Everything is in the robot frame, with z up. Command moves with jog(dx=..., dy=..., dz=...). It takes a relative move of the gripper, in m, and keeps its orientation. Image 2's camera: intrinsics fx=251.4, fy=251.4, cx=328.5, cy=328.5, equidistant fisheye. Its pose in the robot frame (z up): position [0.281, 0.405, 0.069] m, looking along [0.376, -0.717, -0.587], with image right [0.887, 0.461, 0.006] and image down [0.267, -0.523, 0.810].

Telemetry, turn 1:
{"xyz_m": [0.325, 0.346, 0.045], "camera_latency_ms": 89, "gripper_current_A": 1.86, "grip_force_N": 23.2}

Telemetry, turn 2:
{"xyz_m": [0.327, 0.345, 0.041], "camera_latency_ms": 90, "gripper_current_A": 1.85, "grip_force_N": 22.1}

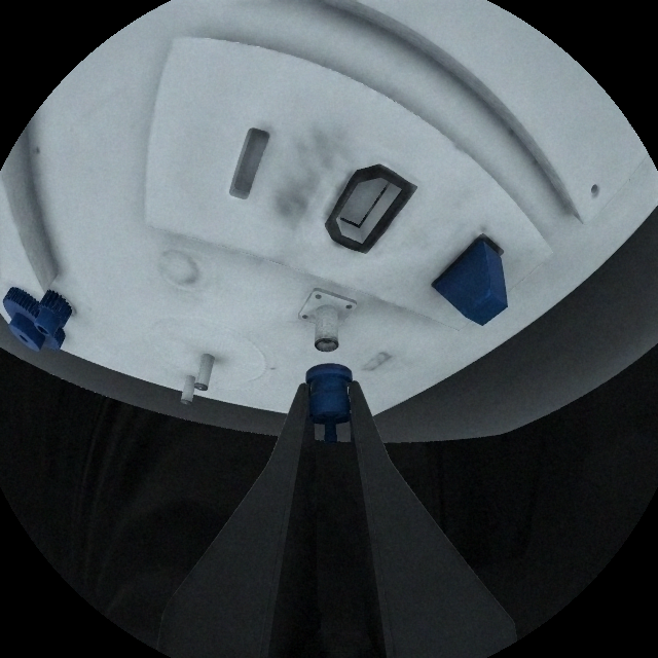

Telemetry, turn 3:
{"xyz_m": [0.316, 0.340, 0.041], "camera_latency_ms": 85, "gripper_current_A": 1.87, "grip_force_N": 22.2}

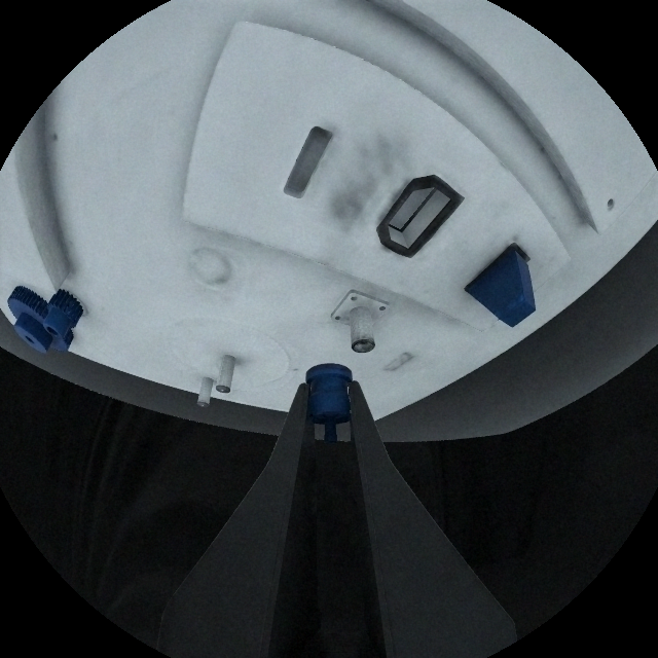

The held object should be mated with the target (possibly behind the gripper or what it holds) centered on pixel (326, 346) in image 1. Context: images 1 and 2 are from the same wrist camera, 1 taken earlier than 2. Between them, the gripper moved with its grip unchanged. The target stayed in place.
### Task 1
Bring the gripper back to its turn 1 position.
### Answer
jog(dx=0.009, dy=0.006, dz=0.004)
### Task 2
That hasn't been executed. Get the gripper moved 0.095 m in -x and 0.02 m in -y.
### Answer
jog(dx=-0.095, dy=-0.020, dz=0.000)
